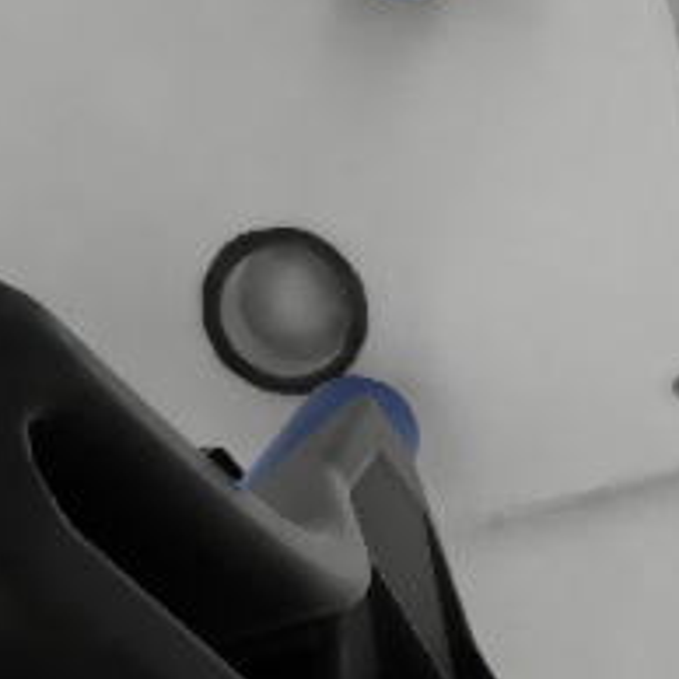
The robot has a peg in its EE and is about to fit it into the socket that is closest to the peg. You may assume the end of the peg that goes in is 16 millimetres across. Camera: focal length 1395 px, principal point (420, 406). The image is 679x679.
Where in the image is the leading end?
(357, 435)
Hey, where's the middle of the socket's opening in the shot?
(284, 312)
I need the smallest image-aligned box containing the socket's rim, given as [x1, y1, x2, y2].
[220, 245, 350, 377]
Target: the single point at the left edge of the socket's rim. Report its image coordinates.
(219, 310)
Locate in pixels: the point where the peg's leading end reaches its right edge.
(420, 439)
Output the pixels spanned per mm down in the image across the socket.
7.7
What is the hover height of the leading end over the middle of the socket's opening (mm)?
5.3 mm
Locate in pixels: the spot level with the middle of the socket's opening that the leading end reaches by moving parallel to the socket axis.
(365, 423)
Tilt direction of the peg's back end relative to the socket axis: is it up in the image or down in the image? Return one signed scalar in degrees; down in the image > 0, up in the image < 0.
-1
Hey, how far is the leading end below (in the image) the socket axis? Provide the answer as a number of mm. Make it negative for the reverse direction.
+14.3
